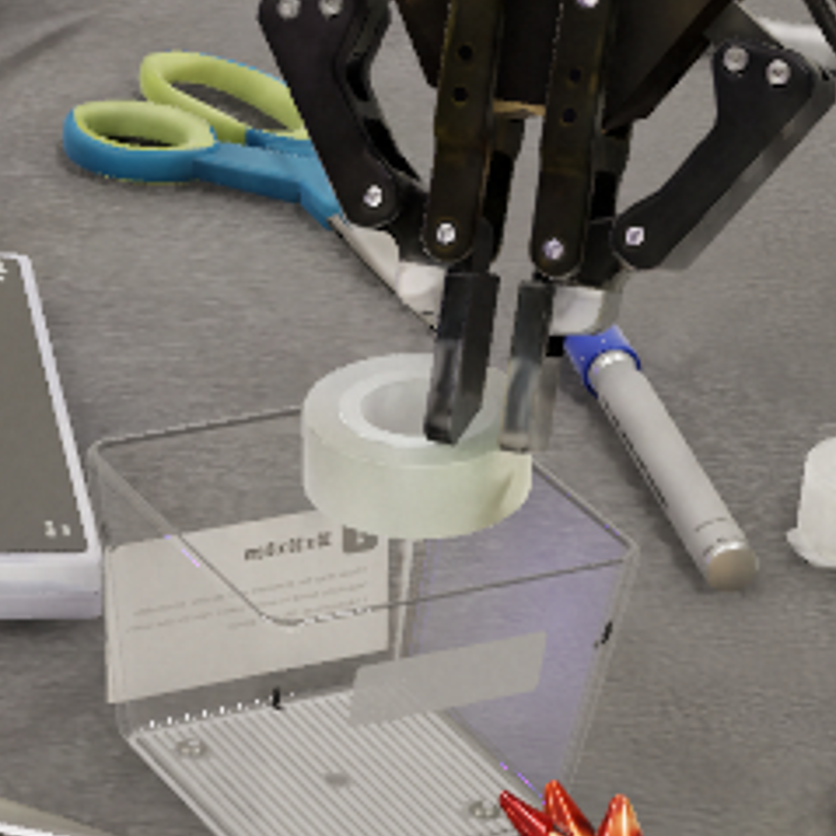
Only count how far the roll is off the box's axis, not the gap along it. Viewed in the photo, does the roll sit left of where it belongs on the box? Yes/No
No

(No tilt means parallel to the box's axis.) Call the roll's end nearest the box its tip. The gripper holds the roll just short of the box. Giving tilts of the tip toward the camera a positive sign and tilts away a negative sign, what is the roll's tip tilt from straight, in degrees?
-4°

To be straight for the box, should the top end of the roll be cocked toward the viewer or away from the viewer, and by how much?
Away from the viewer, 4°

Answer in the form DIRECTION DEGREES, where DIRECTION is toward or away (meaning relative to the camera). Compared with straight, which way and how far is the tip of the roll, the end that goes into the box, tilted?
away 4

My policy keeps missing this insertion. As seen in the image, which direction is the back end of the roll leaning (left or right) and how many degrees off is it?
Left, 4 degrees

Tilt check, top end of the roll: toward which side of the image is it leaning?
Left

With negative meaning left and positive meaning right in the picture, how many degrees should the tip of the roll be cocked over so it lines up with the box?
-4°
